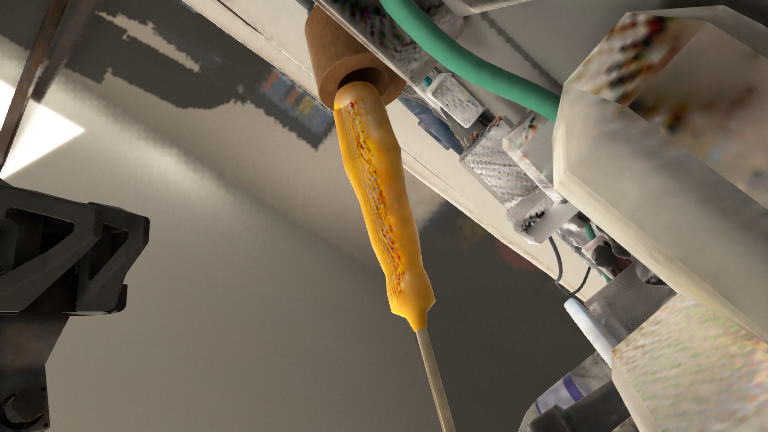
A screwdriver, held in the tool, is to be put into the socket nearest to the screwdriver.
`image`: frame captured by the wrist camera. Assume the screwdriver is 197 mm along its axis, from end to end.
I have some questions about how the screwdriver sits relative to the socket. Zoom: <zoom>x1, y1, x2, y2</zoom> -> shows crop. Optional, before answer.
<zoom>210, 0, 470, 260</zoom>
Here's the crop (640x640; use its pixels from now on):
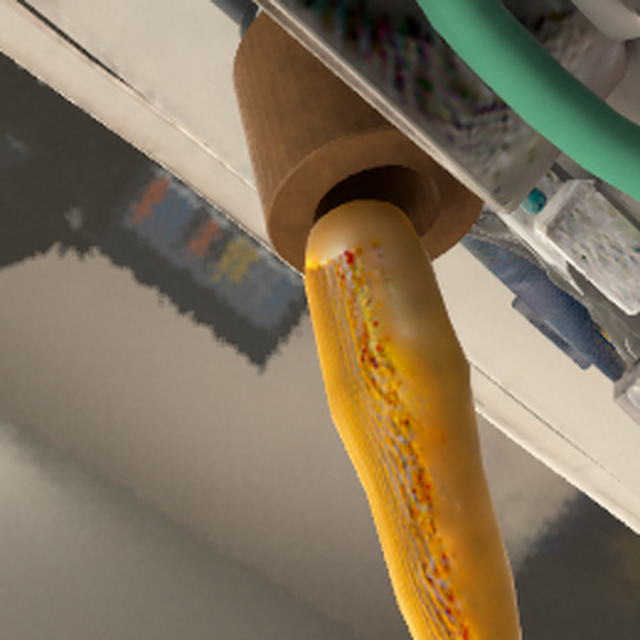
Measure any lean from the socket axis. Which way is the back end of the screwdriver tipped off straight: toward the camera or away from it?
The back end is tipped toward the camera.
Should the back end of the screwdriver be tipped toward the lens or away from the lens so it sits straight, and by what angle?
Away from the lens, 4°
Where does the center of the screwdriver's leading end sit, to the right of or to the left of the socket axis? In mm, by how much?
left, 4.3 mm
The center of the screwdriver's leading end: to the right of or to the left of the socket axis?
left
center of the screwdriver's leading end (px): [356, 226]
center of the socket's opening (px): [379, 213]
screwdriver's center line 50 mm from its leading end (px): [423, 478]
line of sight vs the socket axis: 52°
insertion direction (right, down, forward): [-0.24, -0.90, 0.36]
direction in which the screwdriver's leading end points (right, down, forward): [-0.23, -0.87, 0.43]
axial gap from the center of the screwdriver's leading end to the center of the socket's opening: 1.6 mm
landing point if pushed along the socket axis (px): [354, 218]
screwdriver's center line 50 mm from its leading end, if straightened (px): [427, 488]
